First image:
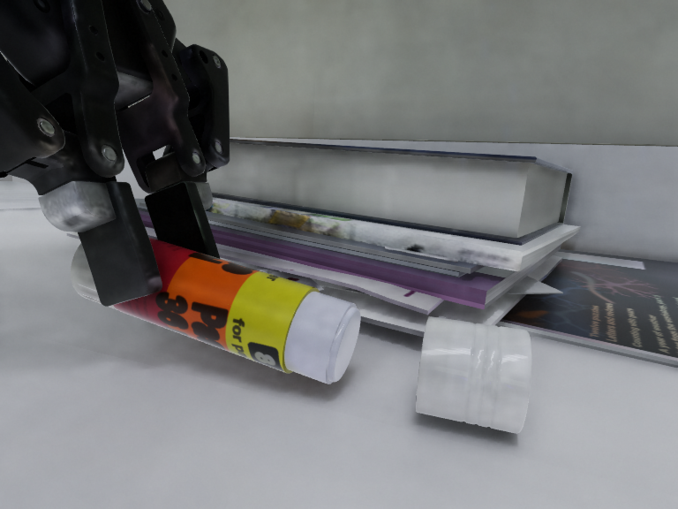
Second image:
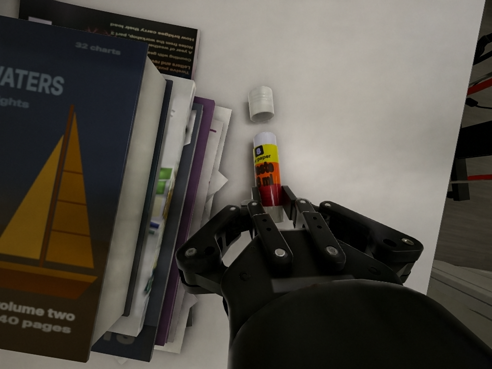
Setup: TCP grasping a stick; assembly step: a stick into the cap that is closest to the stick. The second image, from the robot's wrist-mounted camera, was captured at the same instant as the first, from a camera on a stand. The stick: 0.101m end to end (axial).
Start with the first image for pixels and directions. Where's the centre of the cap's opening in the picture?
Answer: (423, 363)
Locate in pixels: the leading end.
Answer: (348, 345)
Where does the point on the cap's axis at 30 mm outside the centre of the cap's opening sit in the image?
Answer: (330, 347)
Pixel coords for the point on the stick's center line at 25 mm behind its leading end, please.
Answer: (279, 322)
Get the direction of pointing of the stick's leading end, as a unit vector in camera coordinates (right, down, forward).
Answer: [0.92, 0.26, -0.28]
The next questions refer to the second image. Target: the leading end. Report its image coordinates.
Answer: (264, 136)
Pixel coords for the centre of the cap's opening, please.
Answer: (262, 117)
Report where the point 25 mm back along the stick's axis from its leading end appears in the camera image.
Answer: (265, 156)
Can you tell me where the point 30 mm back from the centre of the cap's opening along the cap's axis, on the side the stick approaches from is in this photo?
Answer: (264, 141)
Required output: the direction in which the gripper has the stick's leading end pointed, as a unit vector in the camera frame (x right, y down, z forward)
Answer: [-0.06, -0.99, 0.13]
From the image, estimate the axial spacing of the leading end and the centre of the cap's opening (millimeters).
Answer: 23.9
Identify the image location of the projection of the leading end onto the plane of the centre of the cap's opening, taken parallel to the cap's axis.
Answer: (262, 116)
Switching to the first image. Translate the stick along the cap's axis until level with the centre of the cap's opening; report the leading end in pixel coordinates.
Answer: (423, 358)
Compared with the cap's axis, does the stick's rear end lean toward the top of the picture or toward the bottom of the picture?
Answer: Up
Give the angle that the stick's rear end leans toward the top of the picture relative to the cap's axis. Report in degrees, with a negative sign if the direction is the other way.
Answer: +8
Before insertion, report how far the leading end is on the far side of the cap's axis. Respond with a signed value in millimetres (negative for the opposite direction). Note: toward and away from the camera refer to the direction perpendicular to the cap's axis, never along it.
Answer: -0.8
